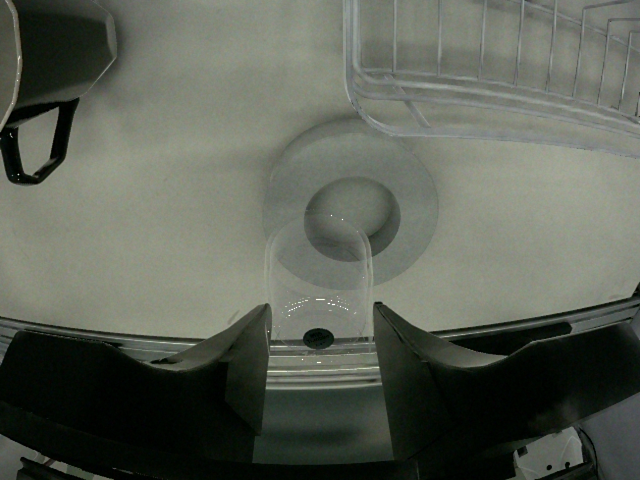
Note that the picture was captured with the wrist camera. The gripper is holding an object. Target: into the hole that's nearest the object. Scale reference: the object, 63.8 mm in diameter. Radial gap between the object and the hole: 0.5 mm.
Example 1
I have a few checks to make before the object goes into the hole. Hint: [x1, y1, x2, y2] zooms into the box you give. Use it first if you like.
[160, 130, 450, 420]
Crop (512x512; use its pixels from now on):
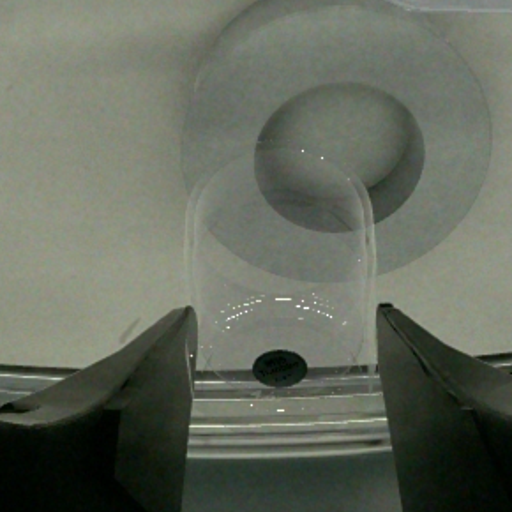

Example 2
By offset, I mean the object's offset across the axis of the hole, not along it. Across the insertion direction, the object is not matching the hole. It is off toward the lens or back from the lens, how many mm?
Back from the lens, 5.4 mm.

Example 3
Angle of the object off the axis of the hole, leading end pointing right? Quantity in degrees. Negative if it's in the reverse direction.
0

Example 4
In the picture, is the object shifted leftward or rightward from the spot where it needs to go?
It's shifted leftward.

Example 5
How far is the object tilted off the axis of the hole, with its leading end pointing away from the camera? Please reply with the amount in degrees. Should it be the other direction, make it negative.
4

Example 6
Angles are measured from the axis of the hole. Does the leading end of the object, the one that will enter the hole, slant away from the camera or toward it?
away
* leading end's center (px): [279, 226]
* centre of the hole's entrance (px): [340, 162]
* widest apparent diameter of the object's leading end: 187 px
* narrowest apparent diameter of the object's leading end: 159 px
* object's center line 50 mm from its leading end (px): [280, 325]
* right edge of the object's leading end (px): [372, 214]
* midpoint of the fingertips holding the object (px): [279, 304]
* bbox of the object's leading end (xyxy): [185, 140, 372, 299]
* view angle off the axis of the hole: 30°
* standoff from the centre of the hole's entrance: 28.1 mm
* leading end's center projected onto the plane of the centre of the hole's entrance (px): [277, 183]
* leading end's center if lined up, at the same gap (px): [349, 204]
